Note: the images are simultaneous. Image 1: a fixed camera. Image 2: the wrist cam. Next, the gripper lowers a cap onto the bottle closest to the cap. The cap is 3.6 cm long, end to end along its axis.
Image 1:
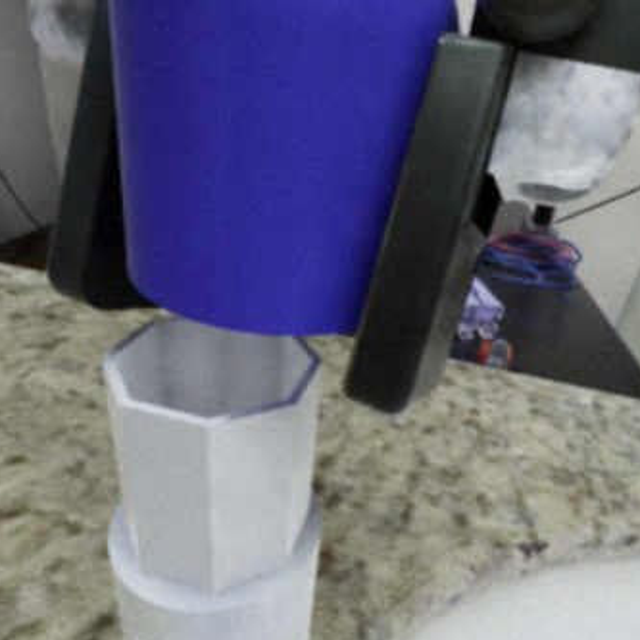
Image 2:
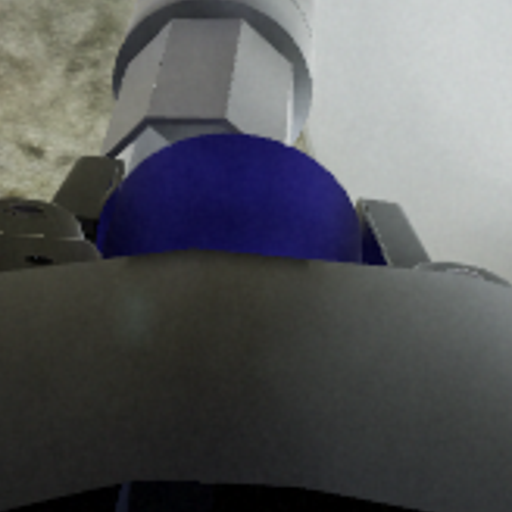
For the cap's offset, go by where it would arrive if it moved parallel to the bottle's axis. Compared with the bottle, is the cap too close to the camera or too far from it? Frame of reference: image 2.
Too close
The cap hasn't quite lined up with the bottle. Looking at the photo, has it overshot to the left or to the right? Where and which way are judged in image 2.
It has overshot to the right.
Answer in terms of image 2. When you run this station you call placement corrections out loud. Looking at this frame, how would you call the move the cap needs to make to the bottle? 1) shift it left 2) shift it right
1
